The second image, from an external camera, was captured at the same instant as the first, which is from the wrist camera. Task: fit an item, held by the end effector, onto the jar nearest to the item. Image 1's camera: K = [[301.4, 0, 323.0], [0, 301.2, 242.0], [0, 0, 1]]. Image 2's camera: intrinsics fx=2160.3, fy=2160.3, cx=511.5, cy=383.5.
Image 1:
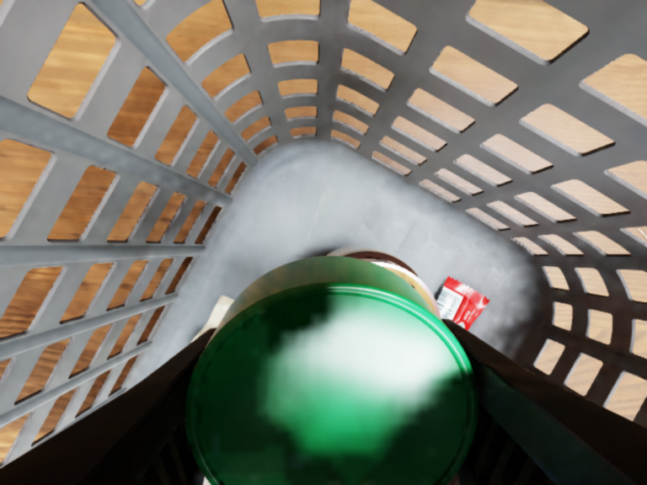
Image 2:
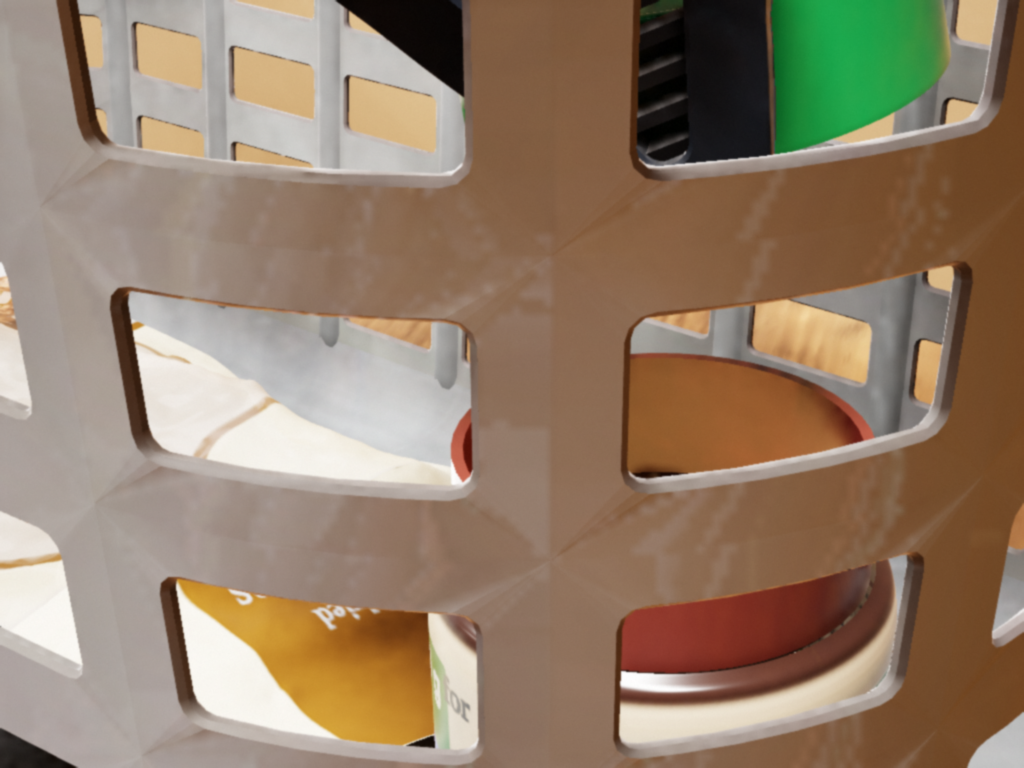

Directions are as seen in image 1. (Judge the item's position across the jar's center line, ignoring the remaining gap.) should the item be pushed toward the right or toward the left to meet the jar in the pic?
toward the right

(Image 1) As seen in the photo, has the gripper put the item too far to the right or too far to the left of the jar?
It has put it too far to the left.

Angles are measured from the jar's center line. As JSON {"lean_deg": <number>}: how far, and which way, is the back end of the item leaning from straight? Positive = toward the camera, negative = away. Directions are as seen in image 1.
{"lean_deg": -10}

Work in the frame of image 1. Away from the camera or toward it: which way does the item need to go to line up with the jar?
away

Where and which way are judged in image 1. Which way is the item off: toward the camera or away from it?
Toward the camera, 10.1 mm.
